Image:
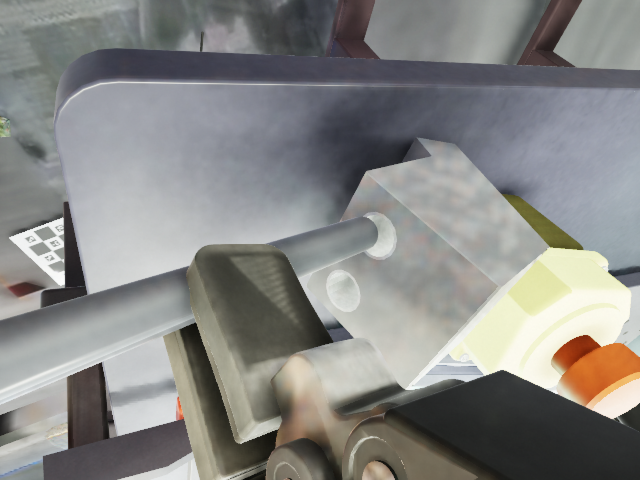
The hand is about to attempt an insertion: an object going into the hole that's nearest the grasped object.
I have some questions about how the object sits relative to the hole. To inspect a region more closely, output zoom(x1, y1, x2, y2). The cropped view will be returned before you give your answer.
zoom(270, 160, 410, 300)
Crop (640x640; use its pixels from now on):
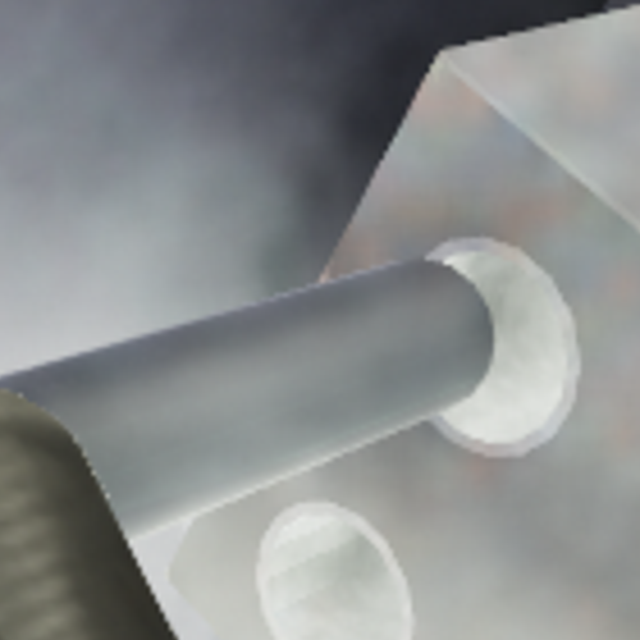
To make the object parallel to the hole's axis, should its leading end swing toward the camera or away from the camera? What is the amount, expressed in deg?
toward, 8.4°
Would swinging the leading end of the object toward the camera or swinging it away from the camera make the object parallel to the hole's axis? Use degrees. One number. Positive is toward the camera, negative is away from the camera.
8.4
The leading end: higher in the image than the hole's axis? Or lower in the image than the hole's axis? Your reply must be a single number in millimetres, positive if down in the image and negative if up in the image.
-2.3
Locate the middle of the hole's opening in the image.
(484, 348)
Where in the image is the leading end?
(438, 331)
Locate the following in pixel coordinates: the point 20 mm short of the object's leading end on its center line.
(287, 387)
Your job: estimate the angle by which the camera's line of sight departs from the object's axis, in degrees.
30.7°
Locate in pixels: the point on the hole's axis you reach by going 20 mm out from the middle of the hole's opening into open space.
(312, 418)
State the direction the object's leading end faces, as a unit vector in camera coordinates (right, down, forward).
[0.56, -0.19, 0.80]
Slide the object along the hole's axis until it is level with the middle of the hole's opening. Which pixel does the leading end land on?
(478, 316)
